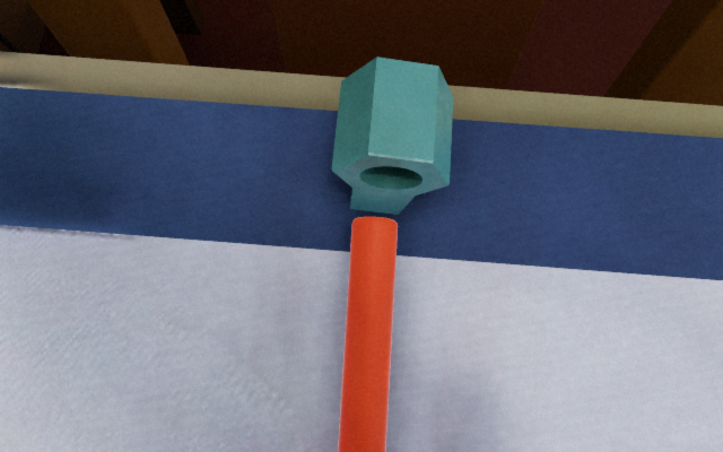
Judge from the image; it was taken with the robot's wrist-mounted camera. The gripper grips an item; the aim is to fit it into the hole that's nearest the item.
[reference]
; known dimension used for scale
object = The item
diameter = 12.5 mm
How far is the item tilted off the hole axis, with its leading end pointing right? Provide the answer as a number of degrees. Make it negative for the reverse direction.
-1
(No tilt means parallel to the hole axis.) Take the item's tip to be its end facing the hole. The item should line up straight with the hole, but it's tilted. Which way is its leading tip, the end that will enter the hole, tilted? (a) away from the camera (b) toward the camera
b
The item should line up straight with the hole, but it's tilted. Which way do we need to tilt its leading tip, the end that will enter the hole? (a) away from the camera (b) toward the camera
a
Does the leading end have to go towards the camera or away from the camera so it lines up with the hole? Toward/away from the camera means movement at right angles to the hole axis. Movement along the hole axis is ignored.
towards
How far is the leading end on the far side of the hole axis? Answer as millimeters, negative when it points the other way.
+5.3
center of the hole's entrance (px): (391, 178)
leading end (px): (375, 220)
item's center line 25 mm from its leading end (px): (369, 312)
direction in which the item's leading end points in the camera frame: [0.06, -0.98, 0.17]
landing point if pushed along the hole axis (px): (378, 184)
